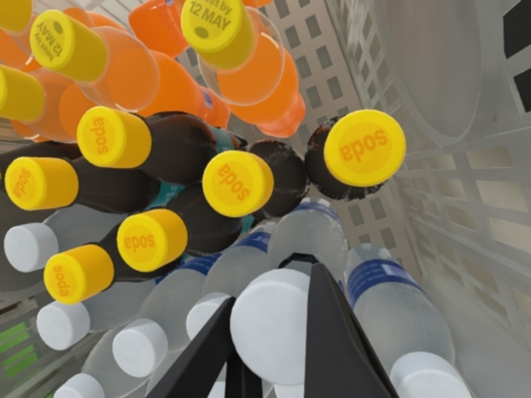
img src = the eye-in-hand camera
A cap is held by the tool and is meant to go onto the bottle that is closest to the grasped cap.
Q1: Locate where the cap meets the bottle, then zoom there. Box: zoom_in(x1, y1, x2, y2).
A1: zoom_in(190, 188, 400, 398)
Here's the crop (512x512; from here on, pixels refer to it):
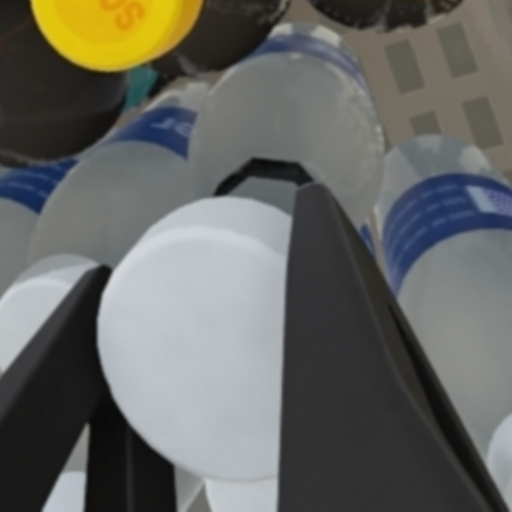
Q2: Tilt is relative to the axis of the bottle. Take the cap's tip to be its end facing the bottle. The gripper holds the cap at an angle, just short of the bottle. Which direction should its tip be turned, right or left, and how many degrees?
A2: Left, 7 degrees
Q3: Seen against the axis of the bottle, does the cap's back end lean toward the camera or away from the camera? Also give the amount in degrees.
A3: Toward, 2°
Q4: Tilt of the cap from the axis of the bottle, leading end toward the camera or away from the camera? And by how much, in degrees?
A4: Away, 2°
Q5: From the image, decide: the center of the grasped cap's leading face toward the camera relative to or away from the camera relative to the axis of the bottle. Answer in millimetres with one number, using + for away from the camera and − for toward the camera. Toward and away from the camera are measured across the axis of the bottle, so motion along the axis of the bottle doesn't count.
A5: -7.0
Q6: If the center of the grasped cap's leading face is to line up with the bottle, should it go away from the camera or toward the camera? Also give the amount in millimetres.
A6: Away, 7.0 mm
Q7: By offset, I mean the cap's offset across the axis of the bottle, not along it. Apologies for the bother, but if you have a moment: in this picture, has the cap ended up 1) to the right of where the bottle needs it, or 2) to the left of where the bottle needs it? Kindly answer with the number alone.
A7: 2
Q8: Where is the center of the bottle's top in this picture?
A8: [268, 229]
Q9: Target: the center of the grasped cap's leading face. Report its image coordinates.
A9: [237, 309]
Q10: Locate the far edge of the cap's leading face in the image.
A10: [213, 412]
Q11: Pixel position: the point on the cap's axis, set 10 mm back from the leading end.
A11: [216, 350]
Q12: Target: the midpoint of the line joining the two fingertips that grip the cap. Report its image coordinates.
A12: [220, 255]
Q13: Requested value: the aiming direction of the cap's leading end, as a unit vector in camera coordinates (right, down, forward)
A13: [0.32, -0.04, 0.95]
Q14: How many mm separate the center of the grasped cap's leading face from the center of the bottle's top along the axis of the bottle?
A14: 40.6 mm
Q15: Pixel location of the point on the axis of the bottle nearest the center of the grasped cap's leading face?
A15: [240, 361]
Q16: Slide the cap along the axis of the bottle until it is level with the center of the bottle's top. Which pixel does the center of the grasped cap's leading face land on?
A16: [266, 194]
